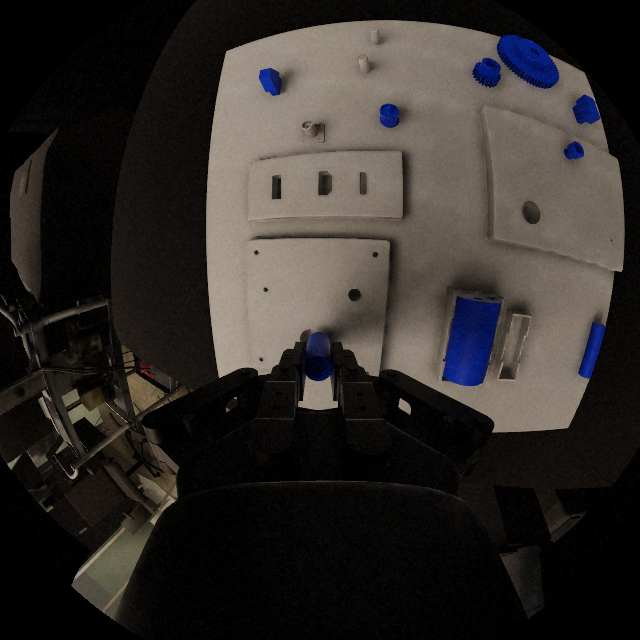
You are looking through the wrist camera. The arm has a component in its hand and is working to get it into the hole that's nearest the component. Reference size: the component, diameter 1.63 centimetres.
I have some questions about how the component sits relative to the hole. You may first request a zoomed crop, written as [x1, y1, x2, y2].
[260, 280, 370, 390]
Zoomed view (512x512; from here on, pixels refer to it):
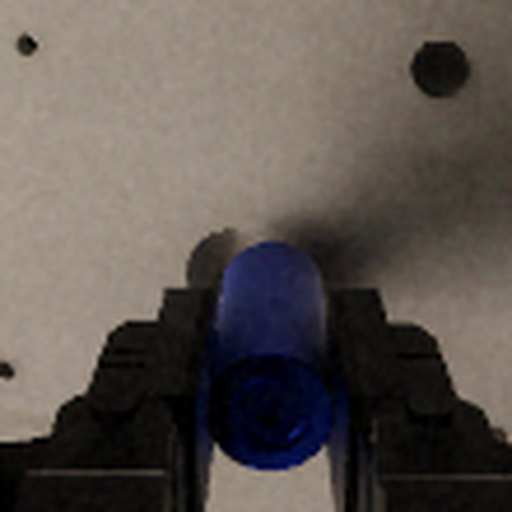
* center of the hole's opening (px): [235, 279]
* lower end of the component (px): [272, 288]
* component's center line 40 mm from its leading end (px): [270, 387]
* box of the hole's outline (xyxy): [187, 230, 285, 327]
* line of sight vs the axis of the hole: 27°
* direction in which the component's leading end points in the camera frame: [0.00, -0.24, 0.97]
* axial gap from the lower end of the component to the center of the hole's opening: 3 mm
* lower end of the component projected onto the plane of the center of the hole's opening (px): [277, 282]

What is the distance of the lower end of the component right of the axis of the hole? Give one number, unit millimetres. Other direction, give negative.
7

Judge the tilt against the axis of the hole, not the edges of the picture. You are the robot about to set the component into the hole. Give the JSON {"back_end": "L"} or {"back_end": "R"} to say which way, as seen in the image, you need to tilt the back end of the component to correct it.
{"back_end": "L"}

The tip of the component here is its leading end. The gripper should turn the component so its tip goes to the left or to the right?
So the tip goes to the right.
